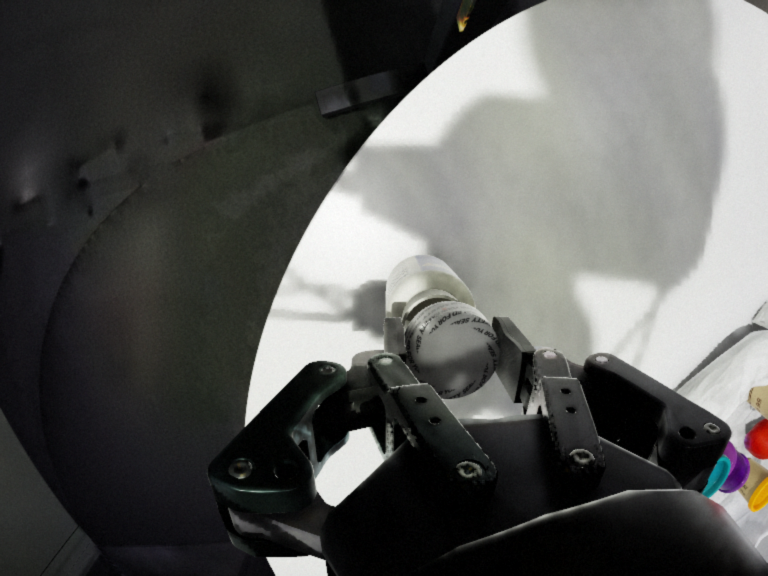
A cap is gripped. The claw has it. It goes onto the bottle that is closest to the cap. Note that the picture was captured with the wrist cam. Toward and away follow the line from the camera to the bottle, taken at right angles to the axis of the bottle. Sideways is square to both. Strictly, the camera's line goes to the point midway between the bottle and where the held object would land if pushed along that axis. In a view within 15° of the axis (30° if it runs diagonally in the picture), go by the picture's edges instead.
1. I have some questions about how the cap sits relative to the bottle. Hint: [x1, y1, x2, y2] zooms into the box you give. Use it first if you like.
[360, 220, 540, 400]
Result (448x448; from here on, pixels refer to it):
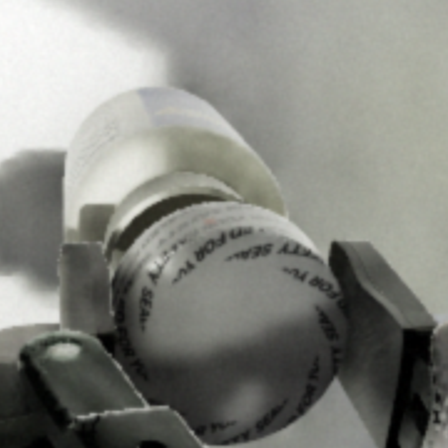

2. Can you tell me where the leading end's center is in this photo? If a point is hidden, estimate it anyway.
(214,300)

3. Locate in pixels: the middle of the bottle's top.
(191,273)

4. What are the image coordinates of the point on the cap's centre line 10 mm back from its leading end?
(224,324)

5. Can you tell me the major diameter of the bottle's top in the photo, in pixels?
180

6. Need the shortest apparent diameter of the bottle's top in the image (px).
167

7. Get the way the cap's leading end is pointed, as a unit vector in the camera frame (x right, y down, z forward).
[-0.02, -0.29, 0.96]

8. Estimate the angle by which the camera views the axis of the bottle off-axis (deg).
20

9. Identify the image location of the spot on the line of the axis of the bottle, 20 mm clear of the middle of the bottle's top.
(206,313)

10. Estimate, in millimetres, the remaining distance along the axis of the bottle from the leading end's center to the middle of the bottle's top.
6.6 mm

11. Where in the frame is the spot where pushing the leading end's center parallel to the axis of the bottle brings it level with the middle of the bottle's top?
(209,287)

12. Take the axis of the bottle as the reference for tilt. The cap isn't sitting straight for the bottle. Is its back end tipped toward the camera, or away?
Away

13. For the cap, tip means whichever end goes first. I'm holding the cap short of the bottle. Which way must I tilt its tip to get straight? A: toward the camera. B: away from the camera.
B

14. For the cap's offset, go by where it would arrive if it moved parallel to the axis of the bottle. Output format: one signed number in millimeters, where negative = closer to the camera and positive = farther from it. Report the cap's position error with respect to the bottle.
3.9

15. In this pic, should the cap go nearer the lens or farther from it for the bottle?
Nearer
